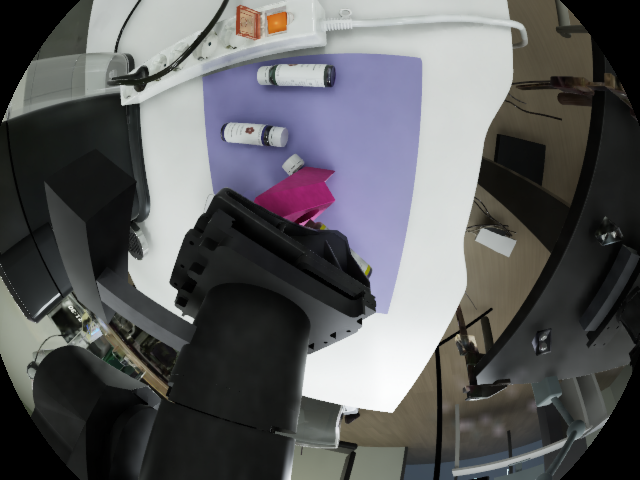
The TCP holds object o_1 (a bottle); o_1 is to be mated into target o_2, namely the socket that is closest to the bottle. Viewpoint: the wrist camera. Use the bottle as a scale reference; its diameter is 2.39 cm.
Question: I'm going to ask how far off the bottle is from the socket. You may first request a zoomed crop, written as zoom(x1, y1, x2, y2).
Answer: zoom(240, 160, 340, 260)
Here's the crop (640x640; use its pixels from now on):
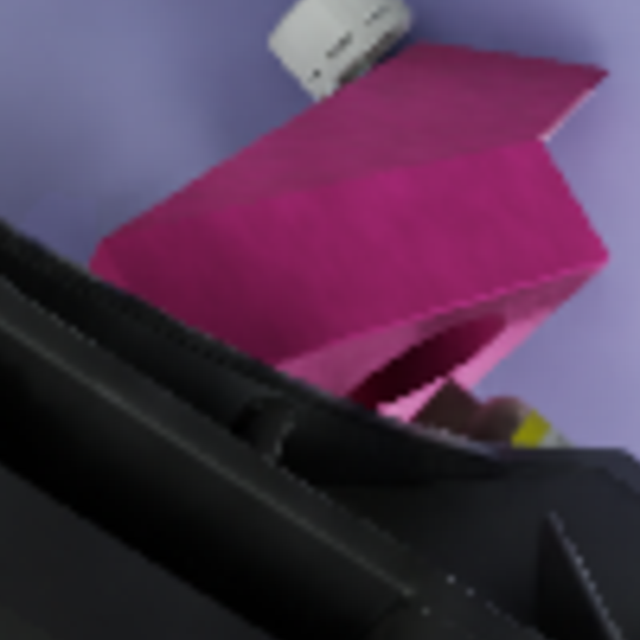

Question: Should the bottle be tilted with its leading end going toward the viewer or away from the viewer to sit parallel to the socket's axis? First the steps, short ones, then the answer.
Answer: If it were straight, the bottle would be seen about 79° from end-on
It's seen about 91° from end-on
Its rear end leans 91 - 79 = 12° away from the viewer, so its leading end points toward the viewer
Final answer: away

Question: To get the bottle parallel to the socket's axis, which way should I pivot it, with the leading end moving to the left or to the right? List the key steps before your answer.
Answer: Leading end at (410, 420)
10 mm back along its center line: (467, 470)
If it were straight, that would be at (446, 486)
The difference has a component of 25.6 px to the right
At about 7.65 px/mm, that's 25.6 / 7.65 = 3.3 mm
Its rear end leans asin(3.3 / 10) = 19° that way, so its leading end points to the left
Final answer: right
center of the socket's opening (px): (424, 365)
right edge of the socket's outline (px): (507, 319)
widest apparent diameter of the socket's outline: 189 px
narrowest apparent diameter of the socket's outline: 42 px
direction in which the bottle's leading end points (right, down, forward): [-0.75, -0.66, -0.11]
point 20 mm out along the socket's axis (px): (495, 492)
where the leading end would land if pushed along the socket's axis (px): (385, 375)
